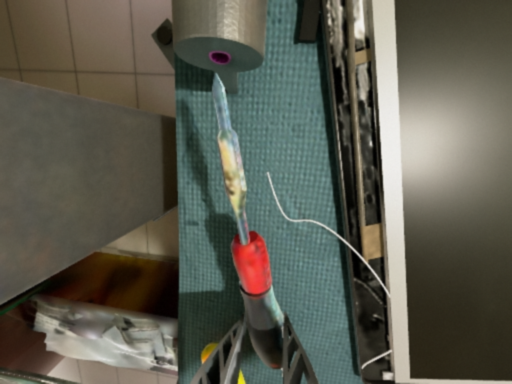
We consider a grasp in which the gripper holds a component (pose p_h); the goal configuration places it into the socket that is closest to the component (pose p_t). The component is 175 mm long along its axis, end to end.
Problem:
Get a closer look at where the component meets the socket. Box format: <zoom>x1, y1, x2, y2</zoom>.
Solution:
<zoom>150, 40, 260, 150</zoom>
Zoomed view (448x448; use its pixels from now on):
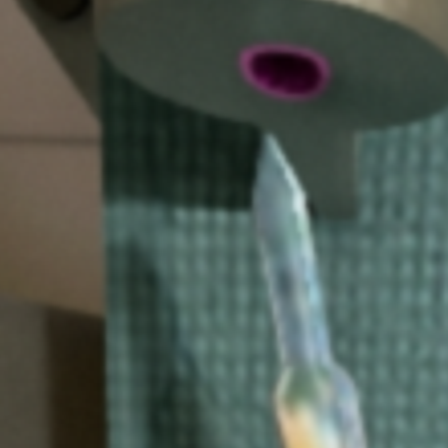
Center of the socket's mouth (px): (286, 74)
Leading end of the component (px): (265, 135)
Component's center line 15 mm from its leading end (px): (307, 311)
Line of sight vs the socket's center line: 71 degrees
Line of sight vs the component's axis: 80 degrees
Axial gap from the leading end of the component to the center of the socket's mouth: 4.4 mm
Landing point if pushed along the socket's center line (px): (265, 80)
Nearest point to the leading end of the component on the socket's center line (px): (286, 130)
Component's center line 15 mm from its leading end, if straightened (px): (264, 313)
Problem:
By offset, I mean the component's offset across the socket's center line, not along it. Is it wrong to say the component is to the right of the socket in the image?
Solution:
Yes
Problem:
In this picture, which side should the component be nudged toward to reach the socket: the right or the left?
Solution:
It should be nudged toward the right.
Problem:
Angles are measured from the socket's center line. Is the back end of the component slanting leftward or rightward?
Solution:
It slants rightward.
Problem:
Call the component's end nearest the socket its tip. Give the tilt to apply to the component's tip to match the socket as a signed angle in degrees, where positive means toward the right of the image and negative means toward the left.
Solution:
+16°
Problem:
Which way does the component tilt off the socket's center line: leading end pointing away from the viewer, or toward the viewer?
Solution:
Toward
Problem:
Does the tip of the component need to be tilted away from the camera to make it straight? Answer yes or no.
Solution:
yes
